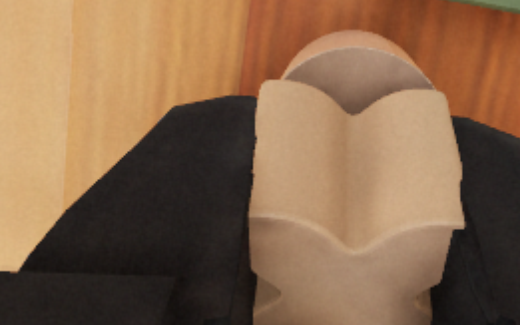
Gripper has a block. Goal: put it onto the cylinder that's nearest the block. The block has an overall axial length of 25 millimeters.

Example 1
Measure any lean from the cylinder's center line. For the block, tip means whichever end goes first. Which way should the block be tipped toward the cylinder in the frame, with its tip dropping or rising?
dropping
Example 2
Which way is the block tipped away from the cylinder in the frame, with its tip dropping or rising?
rising
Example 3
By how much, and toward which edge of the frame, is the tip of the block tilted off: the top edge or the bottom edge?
22° toward the top edge
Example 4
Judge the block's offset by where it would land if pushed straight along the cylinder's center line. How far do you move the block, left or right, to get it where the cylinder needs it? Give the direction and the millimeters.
1 mm right
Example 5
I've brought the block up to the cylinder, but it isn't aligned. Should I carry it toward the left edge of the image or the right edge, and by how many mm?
The right edge, 1 mm
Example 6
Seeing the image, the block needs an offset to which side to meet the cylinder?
The right
